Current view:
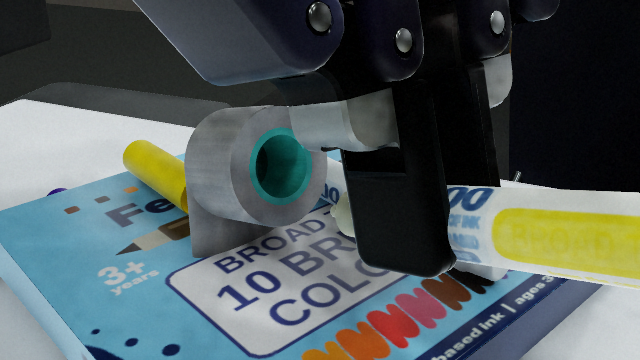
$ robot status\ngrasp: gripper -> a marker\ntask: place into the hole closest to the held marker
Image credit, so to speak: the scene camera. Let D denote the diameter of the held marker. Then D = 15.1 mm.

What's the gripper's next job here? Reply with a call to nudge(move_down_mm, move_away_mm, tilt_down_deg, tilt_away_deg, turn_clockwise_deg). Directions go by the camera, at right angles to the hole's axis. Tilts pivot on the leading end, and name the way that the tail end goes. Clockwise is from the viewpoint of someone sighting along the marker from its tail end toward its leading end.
nudge(-10.4, 0.7, 2, 2, 0)

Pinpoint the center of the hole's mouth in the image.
(282, 166)

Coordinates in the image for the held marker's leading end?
(332, 210)

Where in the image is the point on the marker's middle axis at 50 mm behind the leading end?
(503, 227)

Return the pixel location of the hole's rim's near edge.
(255, 163)

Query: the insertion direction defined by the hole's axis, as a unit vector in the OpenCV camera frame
[-0.64, -0.06, 0.76]

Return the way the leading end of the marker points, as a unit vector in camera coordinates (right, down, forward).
[-0.63, -0.02, 0.78]

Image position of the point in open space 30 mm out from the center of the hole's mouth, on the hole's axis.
(354, 171)

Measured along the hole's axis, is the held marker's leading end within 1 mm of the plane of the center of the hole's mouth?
No

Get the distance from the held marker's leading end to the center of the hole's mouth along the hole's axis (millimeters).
24.2 mm

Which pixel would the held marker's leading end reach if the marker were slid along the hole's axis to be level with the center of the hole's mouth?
(276, 202)

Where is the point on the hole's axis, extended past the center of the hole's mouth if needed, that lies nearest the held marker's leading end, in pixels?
(339, 170)

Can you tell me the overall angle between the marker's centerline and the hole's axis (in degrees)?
2 degrees
